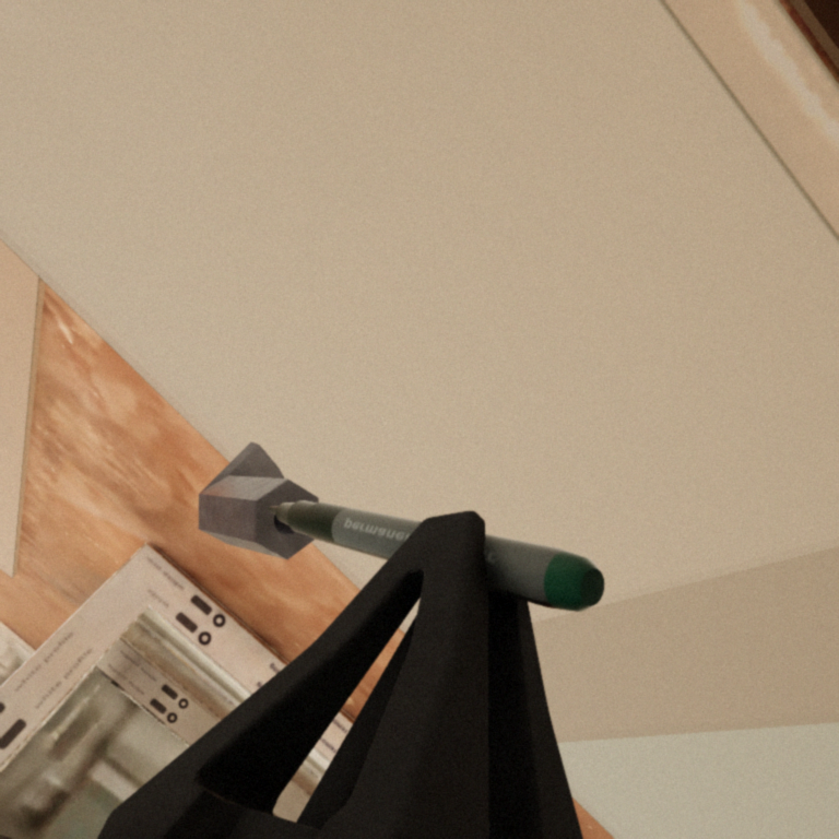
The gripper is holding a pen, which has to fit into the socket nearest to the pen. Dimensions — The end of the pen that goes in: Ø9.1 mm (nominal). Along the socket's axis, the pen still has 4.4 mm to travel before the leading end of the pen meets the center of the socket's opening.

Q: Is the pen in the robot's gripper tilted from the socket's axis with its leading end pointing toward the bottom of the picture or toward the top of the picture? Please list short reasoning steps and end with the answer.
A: Leading end at (268, 508)
50 mm back along its center line: (349, 527)
If it were straight, that would be at (353, 520)
The difference has a component of 8.4 px toward the bottom of the picture
At about 3.97 px/mm, that's 8.4 / 3.97 = 2.1 mm
Its rear end leans asin(2.1 / 50) = 2° that way, so its leading end points toward the top of the picture
Final answer: up
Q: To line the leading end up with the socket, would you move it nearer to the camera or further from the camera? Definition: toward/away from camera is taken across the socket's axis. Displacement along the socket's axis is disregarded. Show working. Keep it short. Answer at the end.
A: Leading end at (268, 508), socket at (288, 519)
Gap along the axis ≈ 4.4 mm
Pushed straight in, it lands at (262, 507)
Its miss has a component of 27.3 px nearer to the camera
Scale that way ≈ 2.83 px/mm
Offset = 27.3 / 2.83 = 9.6 mm
Final answer: further
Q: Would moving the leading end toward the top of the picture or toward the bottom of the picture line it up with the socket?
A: down
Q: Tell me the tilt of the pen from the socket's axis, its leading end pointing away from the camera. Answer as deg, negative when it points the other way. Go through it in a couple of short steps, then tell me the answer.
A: If it were straight, the pen would be seen about 25° from end-on
It's seen about 24° from end-on
Its rear end leans 25 - 24 = 1° nearer to the camera, so its leading end points further from the camera
Final answer: 1
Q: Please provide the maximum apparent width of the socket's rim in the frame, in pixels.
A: 32 px
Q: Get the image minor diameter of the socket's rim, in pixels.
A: 28 px
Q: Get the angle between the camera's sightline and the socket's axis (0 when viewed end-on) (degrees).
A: 27°
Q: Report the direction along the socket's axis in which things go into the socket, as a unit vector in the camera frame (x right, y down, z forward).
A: [-0.61, 0.04, 0.79]
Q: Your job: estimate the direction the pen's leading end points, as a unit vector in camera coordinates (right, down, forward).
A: [-0.59, 0.01, 0.81]
